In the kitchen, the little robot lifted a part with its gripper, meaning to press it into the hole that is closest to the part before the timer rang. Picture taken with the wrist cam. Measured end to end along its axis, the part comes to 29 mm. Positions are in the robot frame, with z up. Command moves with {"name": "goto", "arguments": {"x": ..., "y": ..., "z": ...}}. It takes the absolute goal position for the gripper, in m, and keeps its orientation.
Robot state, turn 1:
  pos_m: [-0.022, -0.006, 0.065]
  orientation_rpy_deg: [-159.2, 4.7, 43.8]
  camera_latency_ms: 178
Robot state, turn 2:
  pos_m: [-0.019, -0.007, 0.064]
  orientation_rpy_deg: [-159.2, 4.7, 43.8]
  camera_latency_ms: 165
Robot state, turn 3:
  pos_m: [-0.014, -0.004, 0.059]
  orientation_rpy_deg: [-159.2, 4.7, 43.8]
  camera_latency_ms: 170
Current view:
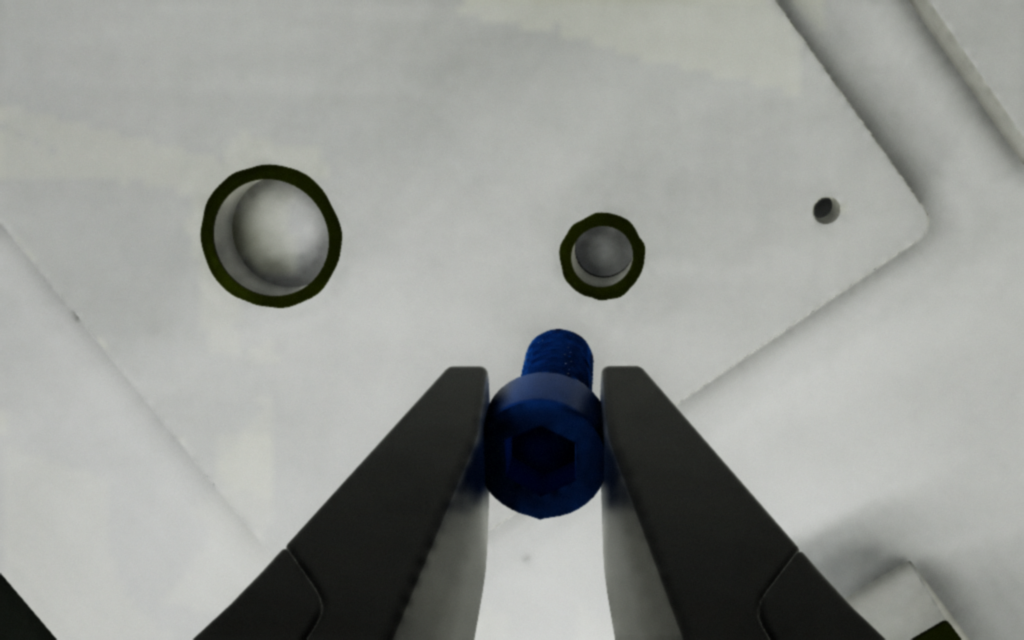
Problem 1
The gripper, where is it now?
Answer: [-0.014, -0.004, 0.059]

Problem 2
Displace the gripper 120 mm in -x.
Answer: {"name": "goto", "arguments": {"x": -0.134, "y": -0.004, "z": 0.059}}

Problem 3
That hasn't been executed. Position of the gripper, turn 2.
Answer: [-0.019, -0.007, 0.064]
